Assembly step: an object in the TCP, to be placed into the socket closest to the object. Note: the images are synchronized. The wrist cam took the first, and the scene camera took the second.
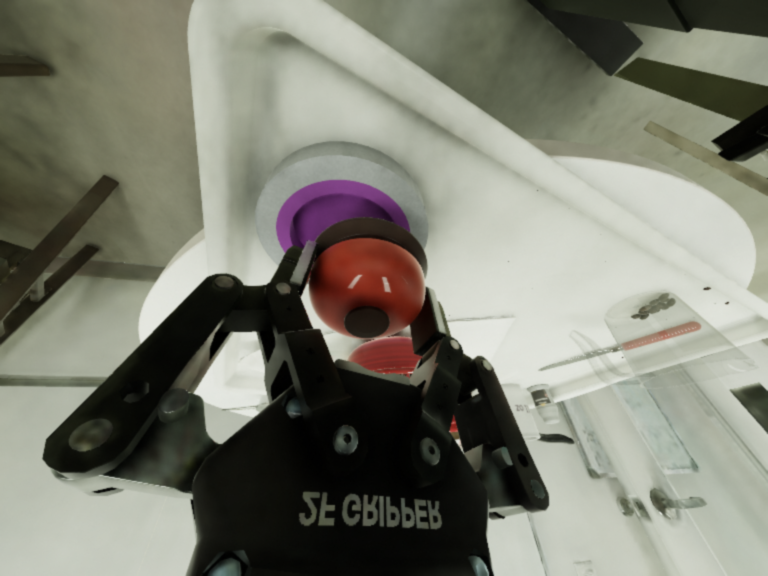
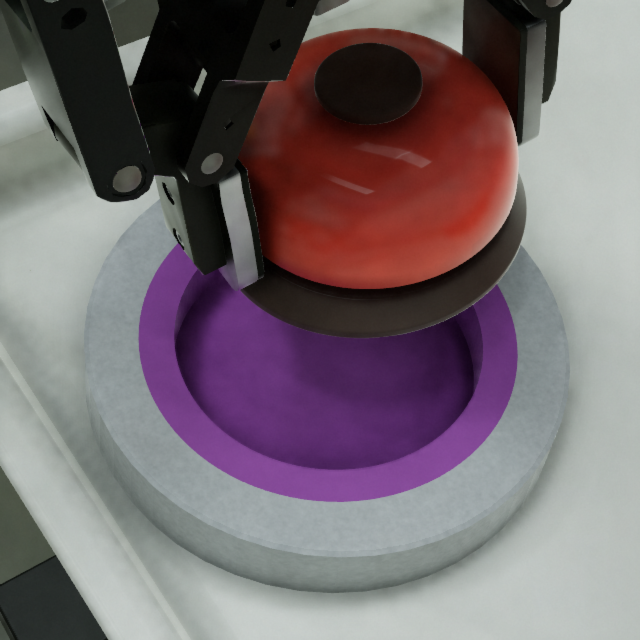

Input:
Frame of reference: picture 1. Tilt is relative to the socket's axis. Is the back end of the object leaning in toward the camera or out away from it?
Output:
toward
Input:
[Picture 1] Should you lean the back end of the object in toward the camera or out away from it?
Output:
away
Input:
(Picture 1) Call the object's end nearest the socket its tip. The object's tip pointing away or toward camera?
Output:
away
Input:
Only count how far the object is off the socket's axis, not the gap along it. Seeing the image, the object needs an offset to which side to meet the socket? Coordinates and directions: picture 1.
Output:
The left
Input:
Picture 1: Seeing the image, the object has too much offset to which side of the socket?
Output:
The right
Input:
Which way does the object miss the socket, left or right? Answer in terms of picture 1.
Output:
right
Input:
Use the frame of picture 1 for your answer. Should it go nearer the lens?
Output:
No
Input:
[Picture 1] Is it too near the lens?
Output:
Yes
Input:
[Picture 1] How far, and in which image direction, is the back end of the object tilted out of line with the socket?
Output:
4° to the left
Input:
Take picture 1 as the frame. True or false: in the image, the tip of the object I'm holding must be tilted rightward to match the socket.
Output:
False
